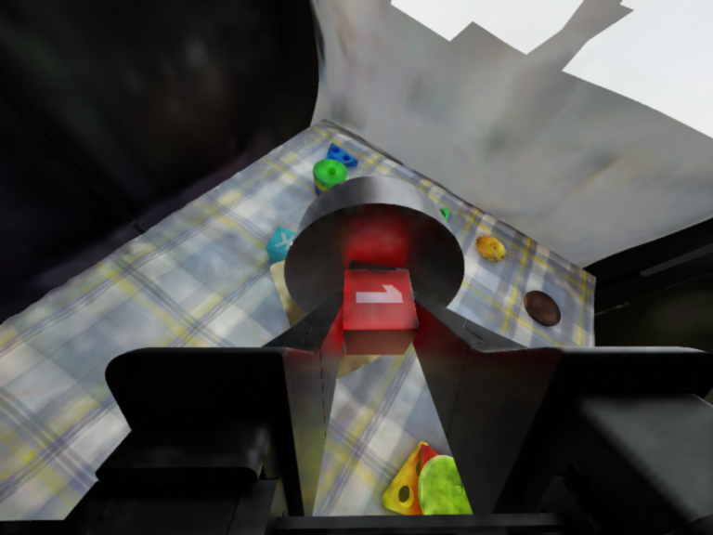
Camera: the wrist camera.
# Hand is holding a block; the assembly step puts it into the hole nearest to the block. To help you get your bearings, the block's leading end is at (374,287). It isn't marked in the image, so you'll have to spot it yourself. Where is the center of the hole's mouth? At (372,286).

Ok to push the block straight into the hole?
No. Swing the block's back end 10.7° towards the camera, pivoting on its leading end. Turn it 10.6° clockwise, as seen from its back end. Shift the block 0.7 mm left and 2.7 mm away from the camera. Then push it straight in.
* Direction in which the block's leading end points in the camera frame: [-0.01, -0.78, 0.63]
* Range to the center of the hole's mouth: 12.1 cm
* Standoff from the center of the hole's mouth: 3.5 mm
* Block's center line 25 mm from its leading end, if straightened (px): (376,329)
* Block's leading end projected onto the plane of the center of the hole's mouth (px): (373,282)
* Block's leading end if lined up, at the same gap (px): (373,291)
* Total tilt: 10.7°
